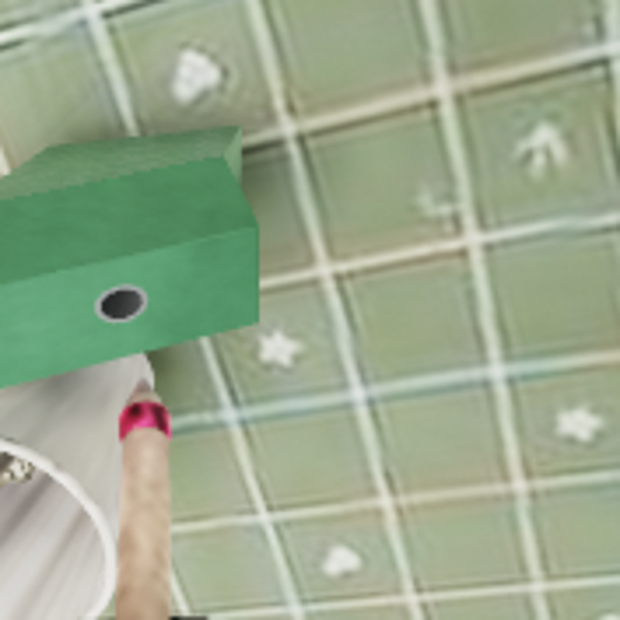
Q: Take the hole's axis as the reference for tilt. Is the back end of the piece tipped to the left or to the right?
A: left

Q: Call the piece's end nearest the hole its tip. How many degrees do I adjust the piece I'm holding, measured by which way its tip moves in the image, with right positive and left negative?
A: -12°

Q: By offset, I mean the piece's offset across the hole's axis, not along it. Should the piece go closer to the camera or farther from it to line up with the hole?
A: Closer

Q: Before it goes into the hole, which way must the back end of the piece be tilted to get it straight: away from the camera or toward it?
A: The back end must be tilted 3° away from the camera.

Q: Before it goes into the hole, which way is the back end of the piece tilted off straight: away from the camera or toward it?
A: The back end is tilted 3° toward the camera.

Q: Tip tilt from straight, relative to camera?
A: 3° away from the camera.
